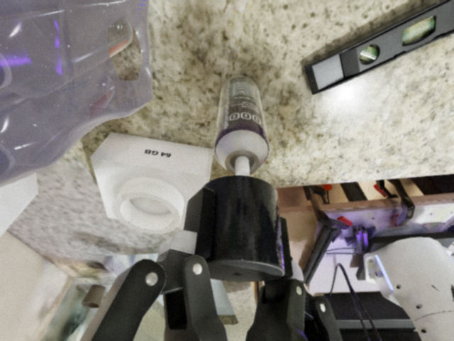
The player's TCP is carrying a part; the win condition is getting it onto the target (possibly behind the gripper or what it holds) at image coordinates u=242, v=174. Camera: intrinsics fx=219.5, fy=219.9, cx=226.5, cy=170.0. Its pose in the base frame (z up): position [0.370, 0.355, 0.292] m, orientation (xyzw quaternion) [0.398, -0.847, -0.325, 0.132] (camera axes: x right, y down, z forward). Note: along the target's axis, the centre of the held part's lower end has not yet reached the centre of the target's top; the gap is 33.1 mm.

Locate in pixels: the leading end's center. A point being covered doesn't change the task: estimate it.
[238, 197]
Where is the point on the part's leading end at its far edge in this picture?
[239, 214]
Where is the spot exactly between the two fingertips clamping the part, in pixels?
[238, 205]
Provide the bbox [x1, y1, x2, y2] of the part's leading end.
[199, 175, 277, 214]
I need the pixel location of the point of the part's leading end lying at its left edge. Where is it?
[200, 196]
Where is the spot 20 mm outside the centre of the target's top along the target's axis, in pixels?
[242, 192]
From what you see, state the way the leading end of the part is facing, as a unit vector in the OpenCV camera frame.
[0.05, -0.81, 0.59]
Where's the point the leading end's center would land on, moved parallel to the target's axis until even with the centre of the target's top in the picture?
[238, 165]
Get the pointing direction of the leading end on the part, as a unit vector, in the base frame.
[0.16, -0.15, -0.98]
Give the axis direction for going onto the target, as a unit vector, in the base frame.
[0.00, 0.00, -1.00]
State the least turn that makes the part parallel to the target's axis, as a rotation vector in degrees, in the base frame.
[9, 9, 0]
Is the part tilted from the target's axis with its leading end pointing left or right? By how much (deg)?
Right, 1 degree
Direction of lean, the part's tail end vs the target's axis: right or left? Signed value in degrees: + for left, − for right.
+1
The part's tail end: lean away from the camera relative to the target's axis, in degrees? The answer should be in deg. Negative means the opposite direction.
+13
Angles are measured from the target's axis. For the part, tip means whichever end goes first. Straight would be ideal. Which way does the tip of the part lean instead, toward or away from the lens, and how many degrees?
Toward the lens, 13°
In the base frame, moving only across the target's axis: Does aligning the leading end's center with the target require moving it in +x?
No
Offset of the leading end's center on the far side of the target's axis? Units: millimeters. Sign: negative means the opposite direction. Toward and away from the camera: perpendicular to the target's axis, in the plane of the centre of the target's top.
-10
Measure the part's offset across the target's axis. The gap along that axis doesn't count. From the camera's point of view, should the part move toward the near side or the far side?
Toward the far side.
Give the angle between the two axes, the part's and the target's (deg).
13 degrees
